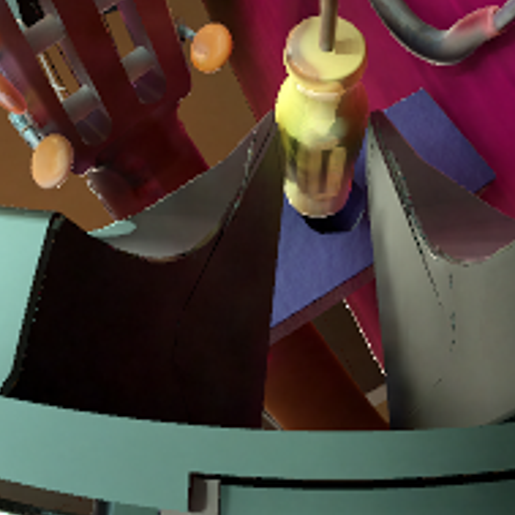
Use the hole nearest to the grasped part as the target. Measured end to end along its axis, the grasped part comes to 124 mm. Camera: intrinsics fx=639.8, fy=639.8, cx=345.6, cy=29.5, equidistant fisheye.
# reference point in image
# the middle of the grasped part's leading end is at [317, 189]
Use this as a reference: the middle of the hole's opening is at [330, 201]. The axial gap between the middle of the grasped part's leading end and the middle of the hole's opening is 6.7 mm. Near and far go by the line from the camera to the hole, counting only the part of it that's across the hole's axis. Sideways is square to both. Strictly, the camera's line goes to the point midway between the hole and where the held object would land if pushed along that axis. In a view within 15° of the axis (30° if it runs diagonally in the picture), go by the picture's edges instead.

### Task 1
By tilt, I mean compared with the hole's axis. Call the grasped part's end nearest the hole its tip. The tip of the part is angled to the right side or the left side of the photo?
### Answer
It is angled to the right side.
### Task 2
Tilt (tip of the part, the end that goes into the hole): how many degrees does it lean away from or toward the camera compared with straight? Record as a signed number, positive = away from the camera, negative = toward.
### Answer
4°
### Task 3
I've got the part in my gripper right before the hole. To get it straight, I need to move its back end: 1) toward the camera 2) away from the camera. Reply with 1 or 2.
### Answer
2
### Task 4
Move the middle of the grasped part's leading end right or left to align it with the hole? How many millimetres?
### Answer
right, 4.5 mm
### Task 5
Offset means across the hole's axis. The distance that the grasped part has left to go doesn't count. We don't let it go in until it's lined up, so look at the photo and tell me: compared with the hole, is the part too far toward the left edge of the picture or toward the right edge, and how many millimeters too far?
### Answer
Toward the left edge, 4.5 mm
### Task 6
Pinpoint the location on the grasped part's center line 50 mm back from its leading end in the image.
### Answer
[323, 93]
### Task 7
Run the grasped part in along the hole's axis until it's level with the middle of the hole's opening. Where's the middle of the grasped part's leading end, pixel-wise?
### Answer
[313, 199]
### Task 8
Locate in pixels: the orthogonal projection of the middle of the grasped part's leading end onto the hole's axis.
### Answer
[334, 191]
